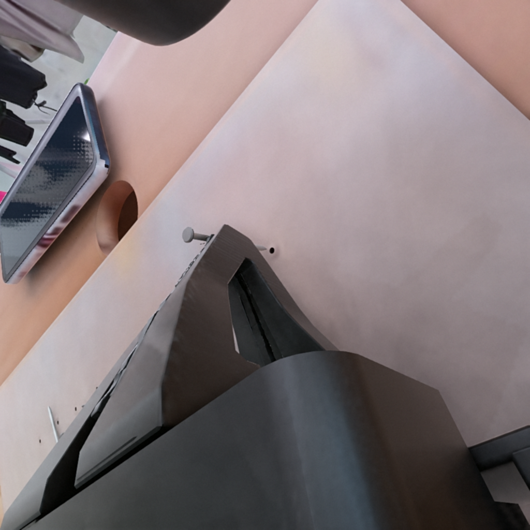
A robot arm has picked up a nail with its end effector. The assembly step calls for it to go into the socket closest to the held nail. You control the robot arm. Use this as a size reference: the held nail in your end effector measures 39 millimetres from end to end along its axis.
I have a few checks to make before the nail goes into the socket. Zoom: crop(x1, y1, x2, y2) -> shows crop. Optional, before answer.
crop(210, 190, 310, 290)
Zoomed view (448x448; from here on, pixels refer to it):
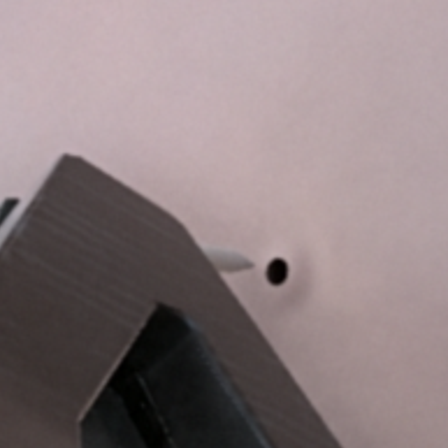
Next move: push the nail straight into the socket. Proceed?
No. Move the nail 2.3 mm toward the camera. Then push it straight in.
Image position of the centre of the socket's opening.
(277, 271)
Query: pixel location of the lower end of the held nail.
(253, 265)
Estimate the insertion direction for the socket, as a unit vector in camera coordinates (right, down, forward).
[0.60, 0.08, 0.79]
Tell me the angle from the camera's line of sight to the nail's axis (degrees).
38 degrees
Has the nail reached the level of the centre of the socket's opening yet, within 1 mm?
yes
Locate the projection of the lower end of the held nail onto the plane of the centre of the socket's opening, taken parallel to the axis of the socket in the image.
(256, 266)
